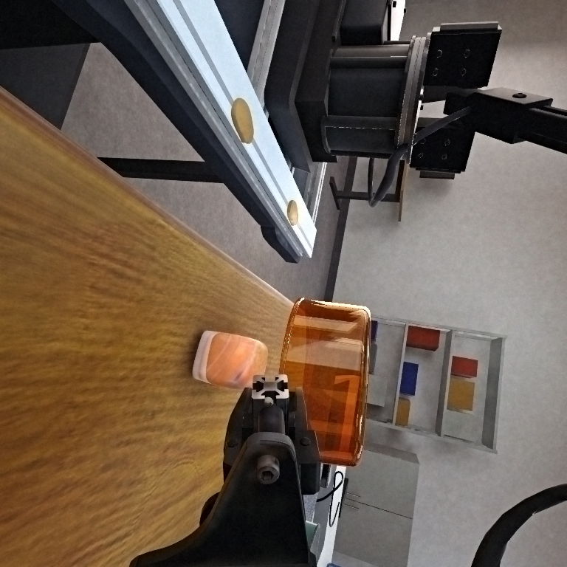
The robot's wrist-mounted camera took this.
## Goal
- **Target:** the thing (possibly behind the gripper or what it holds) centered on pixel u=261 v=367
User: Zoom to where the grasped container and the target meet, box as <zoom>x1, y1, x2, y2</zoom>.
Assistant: <zoom>110, 220, 400, 510</zoom>
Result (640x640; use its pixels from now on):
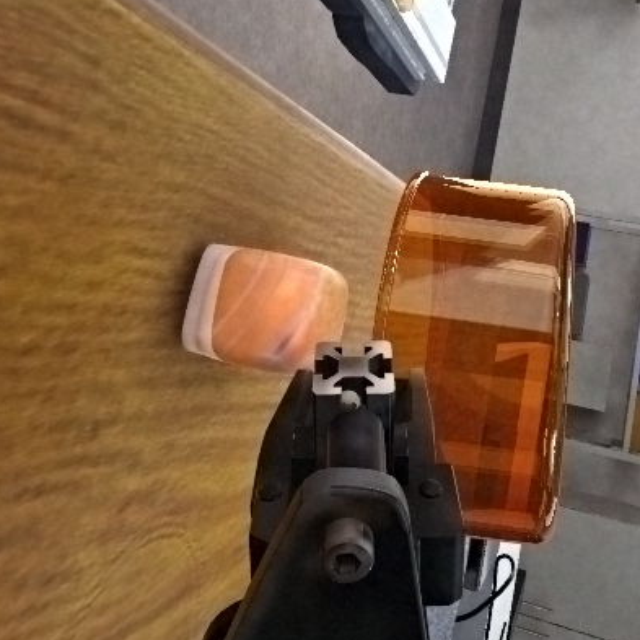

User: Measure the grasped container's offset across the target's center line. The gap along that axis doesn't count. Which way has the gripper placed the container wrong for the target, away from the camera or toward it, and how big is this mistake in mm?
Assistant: Toward the camera, 9 mm.

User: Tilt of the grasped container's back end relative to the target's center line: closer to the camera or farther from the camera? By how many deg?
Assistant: Farther, 4°

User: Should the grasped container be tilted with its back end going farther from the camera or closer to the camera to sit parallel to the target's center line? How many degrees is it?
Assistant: Closer, 4°

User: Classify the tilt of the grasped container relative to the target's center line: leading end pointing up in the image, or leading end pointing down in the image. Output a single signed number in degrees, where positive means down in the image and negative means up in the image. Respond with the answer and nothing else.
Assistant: 5
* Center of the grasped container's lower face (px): (405, 341)
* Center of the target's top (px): (333, 324)
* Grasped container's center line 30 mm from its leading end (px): (527, 356)
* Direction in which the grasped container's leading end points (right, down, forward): [-0.98, -0.07, 0.21]
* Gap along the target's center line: 22 mm
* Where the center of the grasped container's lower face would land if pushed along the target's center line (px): (323, 323)
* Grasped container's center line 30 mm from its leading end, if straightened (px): (525, 367)
